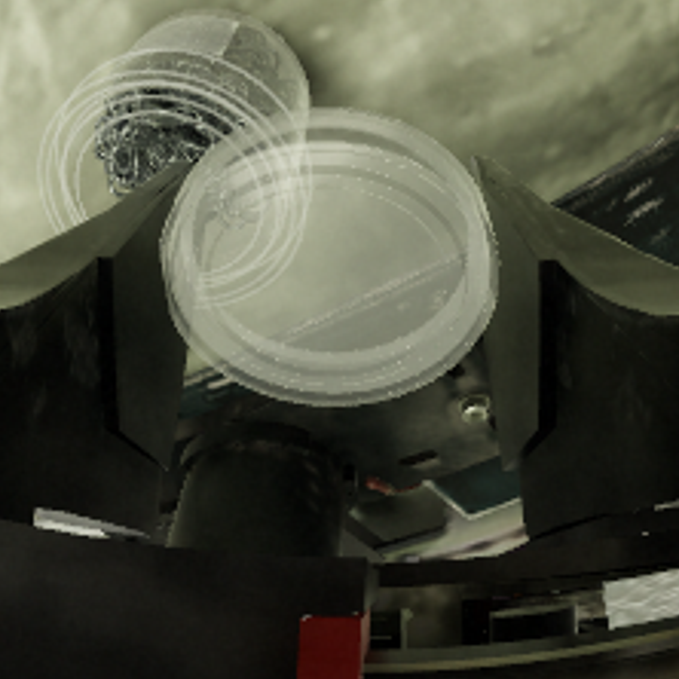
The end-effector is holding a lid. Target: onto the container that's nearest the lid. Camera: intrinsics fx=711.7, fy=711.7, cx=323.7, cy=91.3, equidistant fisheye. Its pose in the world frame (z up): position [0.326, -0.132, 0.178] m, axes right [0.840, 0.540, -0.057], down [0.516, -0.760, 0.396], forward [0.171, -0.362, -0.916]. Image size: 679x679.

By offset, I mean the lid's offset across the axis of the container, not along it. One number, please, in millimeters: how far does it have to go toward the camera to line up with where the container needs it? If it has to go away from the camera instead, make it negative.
-11.1 mm
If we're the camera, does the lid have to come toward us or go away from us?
away from us
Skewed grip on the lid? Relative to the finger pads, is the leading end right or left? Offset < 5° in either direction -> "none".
none
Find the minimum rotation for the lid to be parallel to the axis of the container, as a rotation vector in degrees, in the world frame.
[1, 0, 0]
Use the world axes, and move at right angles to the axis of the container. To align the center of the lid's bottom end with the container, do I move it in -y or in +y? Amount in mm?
-y, 20.3 mm
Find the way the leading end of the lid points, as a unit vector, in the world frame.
[-0.01, -0.01, -1.00]
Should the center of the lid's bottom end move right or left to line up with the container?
left
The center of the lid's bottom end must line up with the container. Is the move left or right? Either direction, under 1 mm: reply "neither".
left
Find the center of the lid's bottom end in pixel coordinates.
[329, 251]
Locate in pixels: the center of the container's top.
[165, 201]
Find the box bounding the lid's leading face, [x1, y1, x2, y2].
[172, 105, 489, 365]
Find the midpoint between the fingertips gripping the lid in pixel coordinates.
[331, 154]
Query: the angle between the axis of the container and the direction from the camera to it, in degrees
36°
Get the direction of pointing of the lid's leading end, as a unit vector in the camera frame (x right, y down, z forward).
[0.05, -0.39, 0.92]
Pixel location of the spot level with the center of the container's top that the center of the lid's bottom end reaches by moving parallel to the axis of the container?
[334, 203]
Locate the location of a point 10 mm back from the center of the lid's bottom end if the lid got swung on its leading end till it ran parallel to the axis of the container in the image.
[327, 286]
